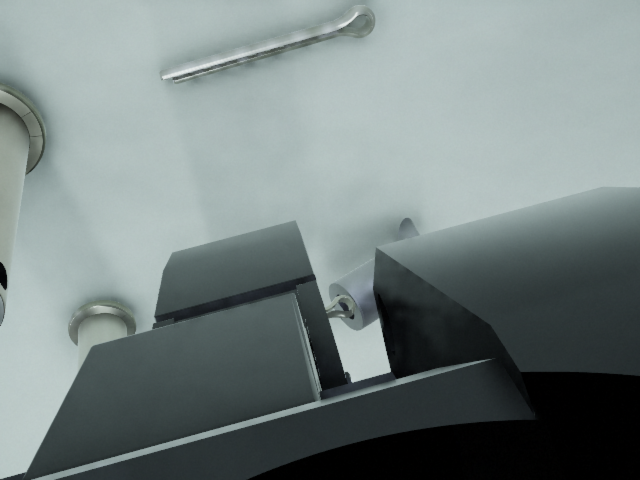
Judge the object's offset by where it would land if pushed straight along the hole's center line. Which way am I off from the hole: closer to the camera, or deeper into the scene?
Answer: Closer to the camera.
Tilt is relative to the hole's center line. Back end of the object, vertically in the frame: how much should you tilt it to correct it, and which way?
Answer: 10°, down
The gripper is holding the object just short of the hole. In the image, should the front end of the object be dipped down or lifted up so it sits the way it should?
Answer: up
